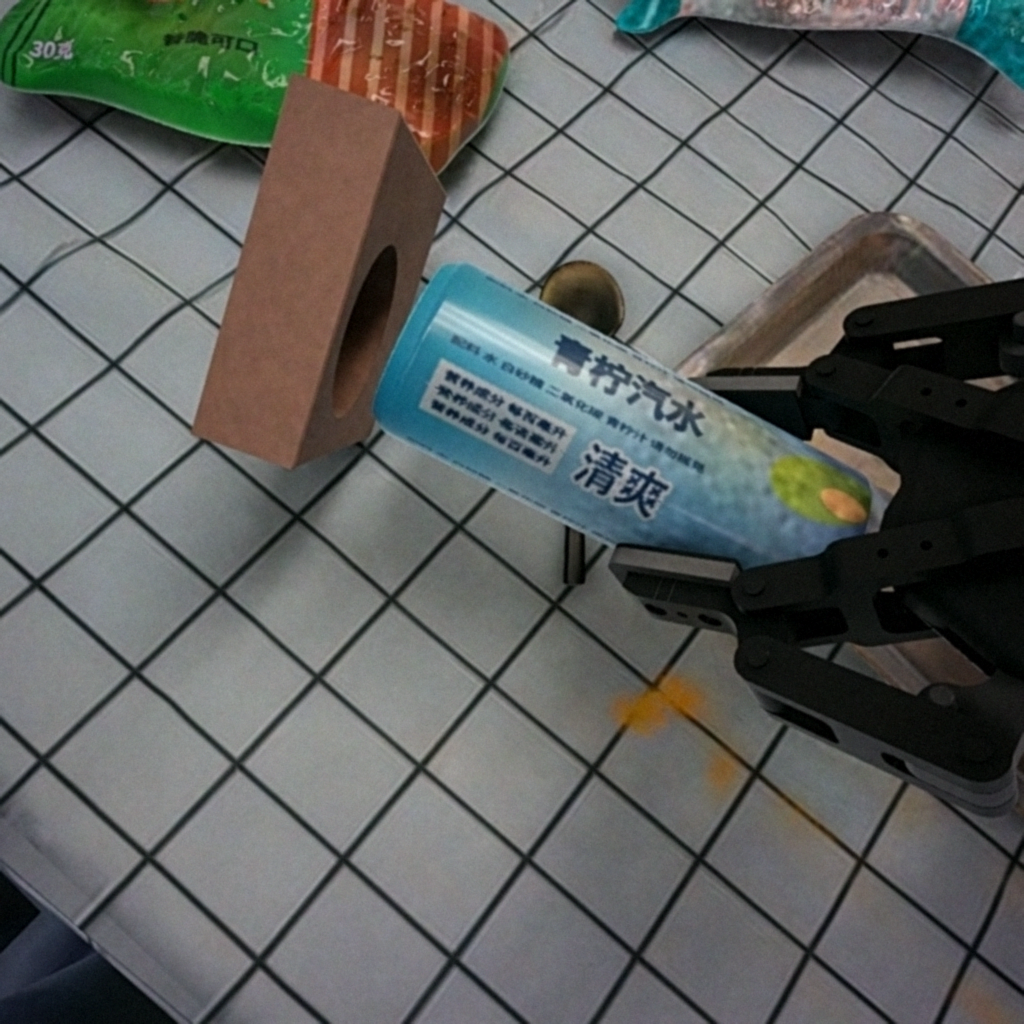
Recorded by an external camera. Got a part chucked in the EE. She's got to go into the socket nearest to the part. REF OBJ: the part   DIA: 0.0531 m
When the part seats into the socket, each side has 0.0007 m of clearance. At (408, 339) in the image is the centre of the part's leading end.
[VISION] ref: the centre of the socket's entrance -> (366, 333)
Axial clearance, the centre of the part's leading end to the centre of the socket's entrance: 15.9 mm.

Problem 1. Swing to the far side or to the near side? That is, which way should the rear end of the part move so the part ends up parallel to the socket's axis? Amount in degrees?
Near side, 3 deg
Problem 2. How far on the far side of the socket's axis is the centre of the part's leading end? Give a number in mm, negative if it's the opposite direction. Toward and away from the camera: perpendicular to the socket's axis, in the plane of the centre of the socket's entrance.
-19
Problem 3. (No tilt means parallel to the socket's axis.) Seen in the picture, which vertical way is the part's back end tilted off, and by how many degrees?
Down, 8°
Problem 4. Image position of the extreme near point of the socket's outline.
(346, 326)
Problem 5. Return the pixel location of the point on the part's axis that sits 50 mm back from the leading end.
(564, 420)
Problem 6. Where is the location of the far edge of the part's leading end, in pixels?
(416, 342)
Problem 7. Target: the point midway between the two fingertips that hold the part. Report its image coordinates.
(666, 485)
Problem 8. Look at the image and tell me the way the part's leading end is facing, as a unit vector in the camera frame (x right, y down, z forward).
[-0.89, -0.45, -0.09]
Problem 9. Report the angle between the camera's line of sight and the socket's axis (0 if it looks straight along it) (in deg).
78 deg
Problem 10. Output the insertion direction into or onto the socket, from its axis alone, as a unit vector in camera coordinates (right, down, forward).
[-0.94, -0.33, -0.02]
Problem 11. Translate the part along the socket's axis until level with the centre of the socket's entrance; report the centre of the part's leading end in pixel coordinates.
(355, 320)
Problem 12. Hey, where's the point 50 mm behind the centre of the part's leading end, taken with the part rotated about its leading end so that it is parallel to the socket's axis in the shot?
(574, 398)
